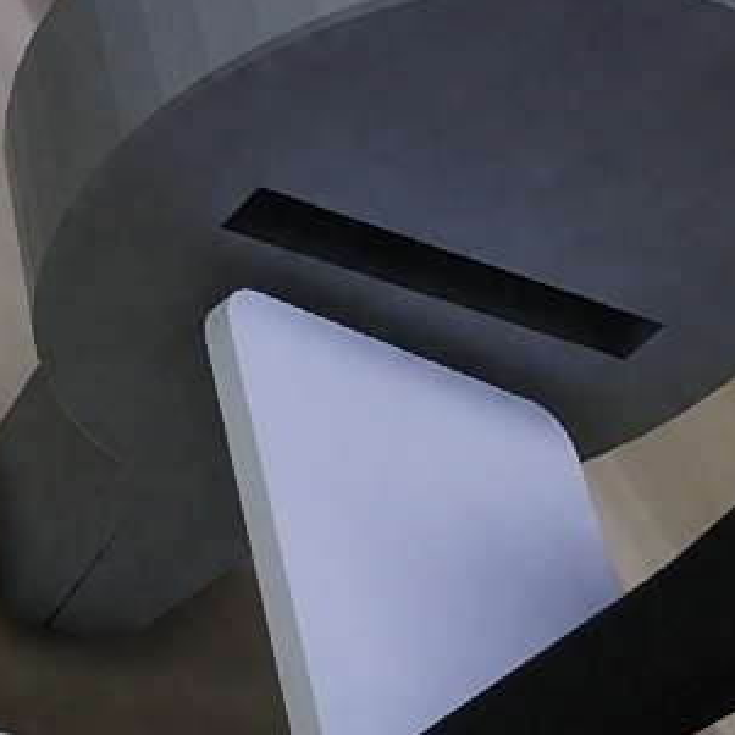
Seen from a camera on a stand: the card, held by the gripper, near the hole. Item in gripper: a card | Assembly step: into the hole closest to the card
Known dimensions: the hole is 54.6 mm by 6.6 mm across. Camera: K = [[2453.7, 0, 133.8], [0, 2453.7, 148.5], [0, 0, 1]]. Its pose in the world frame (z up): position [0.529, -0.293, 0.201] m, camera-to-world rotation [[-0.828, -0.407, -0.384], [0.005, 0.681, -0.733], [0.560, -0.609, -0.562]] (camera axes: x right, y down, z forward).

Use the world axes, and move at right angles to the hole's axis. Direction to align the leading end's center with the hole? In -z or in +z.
+z

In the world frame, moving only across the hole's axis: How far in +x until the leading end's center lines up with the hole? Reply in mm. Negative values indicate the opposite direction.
-1.5

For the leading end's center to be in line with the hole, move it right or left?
Right

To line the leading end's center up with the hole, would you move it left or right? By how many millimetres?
8.4 mm right

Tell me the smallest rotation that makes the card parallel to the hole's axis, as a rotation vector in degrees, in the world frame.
[2, 0, -1]

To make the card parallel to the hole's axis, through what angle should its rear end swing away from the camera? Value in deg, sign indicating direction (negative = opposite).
-2.2

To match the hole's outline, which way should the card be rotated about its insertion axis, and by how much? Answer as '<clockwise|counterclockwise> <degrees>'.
counterclockwise 6.3

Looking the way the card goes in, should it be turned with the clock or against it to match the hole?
Against it

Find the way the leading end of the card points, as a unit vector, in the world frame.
[0.21, -0.98, 0.03]

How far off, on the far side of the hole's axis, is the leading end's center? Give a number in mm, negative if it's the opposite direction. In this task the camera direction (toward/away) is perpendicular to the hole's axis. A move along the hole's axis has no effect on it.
+5.2

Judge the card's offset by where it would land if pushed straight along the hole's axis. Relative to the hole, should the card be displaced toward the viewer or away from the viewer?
Toward the viewer

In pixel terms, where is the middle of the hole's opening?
(453, 278)

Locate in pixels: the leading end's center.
(390, 358)

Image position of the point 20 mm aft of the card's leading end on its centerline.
(436, 528)

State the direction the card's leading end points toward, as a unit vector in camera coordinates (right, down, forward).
[-0.16, -0.77, 0.62]

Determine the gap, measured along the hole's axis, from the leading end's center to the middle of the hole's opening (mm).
3.6

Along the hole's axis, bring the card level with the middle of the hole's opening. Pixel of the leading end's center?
(382, 329)

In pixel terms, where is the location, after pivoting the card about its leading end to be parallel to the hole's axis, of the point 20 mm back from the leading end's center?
(437, 523)
